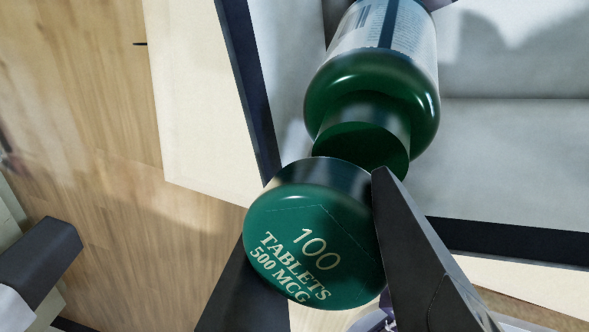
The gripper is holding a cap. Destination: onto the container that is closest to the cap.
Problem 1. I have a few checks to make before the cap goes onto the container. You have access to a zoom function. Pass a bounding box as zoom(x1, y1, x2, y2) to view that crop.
zoom(200, 62, 470, 332)
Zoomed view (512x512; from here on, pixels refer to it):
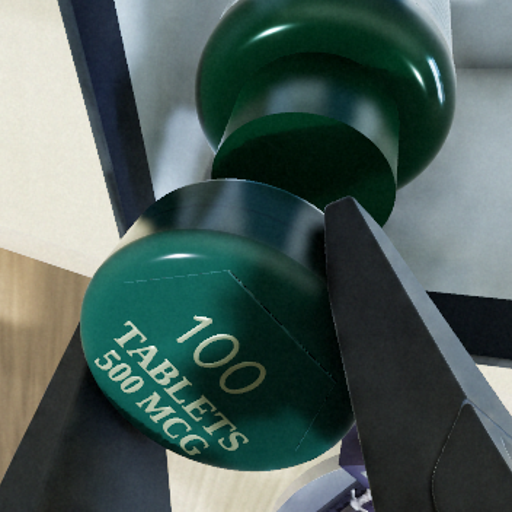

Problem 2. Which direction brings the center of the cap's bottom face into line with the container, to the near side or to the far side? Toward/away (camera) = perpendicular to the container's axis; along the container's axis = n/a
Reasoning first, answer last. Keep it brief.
Leading end at (242, 292), container at (300, 189)
Gap along the axis ≈ 20.2 mm
Pushed straight on, it lands at (264, 207)
Its miss has a component of 25.9 px to the far side
Scale that way ≈ 4.37 px/mm
Offset = 25.9 / 4.37 = 5.9 mm
Answer: Near side

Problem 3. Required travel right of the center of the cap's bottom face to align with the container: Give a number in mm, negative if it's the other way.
5.1

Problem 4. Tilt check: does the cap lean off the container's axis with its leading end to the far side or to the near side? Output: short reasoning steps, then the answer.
Leading end at (242, 292)
10 mm back along its center line: (225, 332)
If it were straight, that would be at (228, 344)
The difference has a component of 9.2 px to the near side
At about 4.25 px/mm, that's 9.2 / 4.25 = 2.2 mm
Its tail end leans asin(2.2 / 10) = 13° that way, so its leading end points to the far side
Answer: Far side

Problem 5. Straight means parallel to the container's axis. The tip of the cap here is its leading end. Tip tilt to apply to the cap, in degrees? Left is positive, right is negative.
+4°

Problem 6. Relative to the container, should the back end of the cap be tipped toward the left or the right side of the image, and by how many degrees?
Toward the right side, 4 degrees

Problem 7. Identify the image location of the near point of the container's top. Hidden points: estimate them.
(320, 114)

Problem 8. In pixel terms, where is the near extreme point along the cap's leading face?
(269, 182)

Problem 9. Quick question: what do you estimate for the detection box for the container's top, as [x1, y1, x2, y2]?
[210, 112, 395, 255]

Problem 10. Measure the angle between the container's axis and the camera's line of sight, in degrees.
40°

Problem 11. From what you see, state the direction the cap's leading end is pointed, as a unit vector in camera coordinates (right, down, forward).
[0.31, -0.44, 0.84]

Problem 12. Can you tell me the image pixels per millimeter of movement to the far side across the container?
4.5

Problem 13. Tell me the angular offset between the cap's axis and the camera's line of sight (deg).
37°

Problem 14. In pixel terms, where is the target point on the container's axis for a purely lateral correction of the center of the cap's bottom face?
(281, 275)
